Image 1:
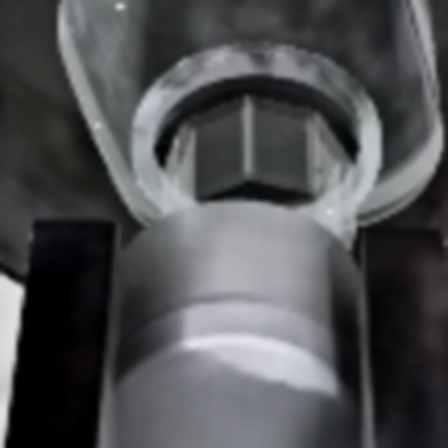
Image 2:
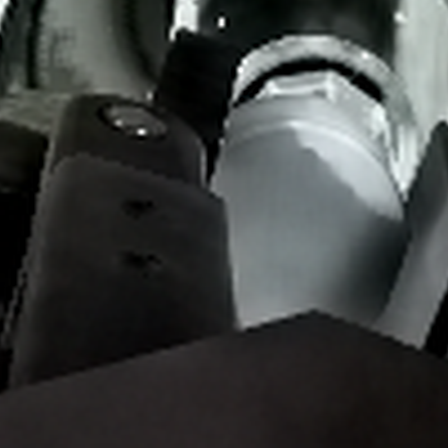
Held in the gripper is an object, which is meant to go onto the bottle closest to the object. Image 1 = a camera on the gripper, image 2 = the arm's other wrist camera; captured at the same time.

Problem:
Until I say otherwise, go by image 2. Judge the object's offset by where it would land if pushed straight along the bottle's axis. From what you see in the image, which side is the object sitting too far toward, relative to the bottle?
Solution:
The left

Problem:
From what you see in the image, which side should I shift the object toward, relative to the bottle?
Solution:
The right

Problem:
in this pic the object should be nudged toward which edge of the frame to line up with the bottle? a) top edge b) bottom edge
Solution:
a

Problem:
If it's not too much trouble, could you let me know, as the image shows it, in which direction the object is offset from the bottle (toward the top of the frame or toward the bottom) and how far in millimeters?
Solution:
Toward the bottom of the frame, 2.5 mm

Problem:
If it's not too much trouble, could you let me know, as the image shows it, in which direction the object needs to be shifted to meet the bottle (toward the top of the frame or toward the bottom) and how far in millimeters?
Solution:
Toward the top of the frame, 2.5 mm

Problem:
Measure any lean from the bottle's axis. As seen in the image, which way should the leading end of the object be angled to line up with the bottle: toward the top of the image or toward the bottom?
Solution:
top

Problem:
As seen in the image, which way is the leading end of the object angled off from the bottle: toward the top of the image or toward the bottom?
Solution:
bottom

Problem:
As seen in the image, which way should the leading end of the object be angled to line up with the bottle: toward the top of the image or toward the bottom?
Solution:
top
